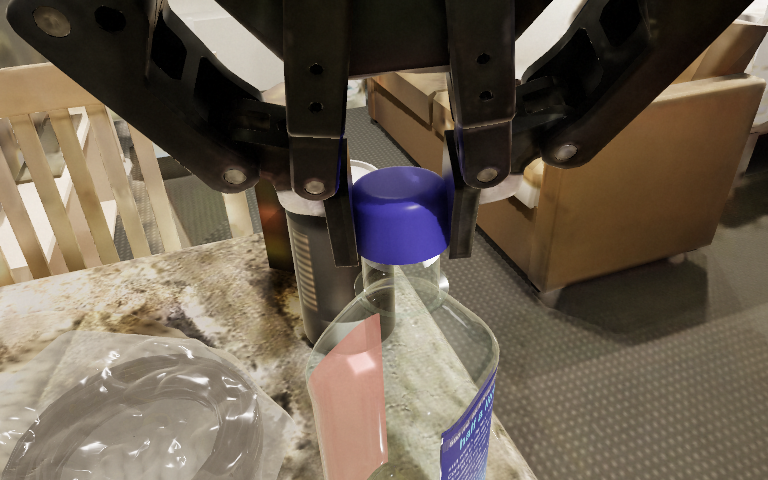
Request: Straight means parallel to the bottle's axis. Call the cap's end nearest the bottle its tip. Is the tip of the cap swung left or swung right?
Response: It's swung right.
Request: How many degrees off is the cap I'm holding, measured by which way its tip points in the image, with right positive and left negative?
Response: 2°
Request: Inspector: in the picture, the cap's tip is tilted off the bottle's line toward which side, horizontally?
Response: Right
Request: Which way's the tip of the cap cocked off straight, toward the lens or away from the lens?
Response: Toward
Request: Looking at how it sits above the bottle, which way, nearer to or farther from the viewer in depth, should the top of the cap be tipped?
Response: Toward the viewer
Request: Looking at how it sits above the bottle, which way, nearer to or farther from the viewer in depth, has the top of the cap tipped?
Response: Away from the viewer
